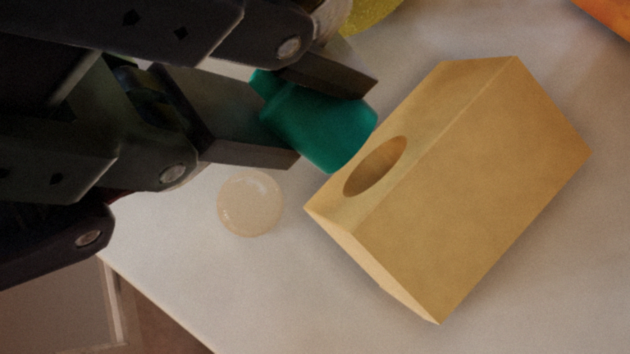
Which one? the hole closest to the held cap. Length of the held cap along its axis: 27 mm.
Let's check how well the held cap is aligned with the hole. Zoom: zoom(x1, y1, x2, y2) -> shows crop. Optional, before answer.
zoom(160, 0, 450, 290)
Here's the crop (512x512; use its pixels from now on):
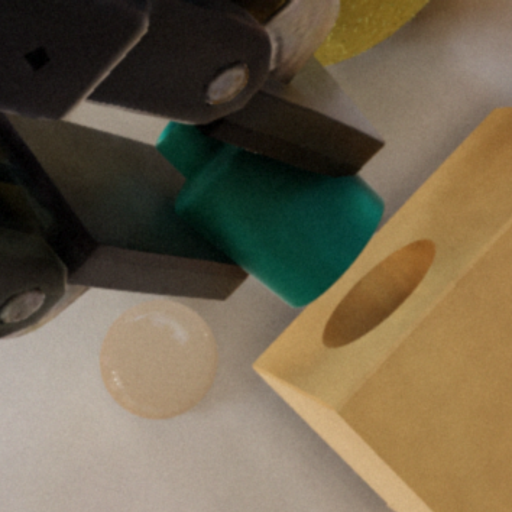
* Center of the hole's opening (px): [378, 293]
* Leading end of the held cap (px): [339, 254]
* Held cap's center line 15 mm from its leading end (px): [254, 178]
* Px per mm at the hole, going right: 7.4
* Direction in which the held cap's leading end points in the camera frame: [0.73, 0.62, 0.27]
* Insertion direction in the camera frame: [0.66, 0.69, 0.30]
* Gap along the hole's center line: 9.7 mm
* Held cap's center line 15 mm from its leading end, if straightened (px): [262, 170]
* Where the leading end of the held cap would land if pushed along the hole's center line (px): [387, 305]
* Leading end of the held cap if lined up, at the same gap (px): [332, 243]
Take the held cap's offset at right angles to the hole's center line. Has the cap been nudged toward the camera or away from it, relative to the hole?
Toward it
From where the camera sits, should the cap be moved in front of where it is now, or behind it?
behind
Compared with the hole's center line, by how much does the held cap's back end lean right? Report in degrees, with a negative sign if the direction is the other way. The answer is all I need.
-5
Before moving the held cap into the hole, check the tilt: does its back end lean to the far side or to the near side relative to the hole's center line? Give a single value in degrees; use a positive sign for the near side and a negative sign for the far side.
-1
